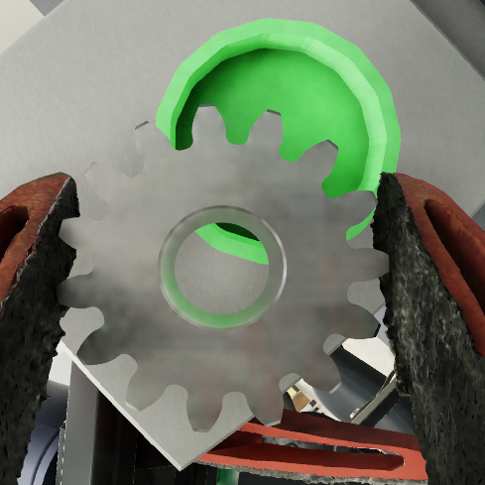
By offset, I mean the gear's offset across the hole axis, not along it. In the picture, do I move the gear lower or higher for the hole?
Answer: Move it higher in the picture.
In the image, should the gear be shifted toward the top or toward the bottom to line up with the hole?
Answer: Toward the top
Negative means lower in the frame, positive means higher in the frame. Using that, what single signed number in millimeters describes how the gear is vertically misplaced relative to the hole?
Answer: -22 mm
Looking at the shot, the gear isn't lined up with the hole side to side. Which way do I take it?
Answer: Right
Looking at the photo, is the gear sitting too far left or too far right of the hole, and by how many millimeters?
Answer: Too far left, 12 mm
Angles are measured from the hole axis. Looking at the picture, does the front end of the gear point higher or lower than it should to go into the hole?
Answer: lower
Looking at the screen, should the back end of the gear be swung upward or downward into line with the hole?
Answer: downward
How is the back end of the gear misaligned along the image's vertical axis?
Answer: Tilted up
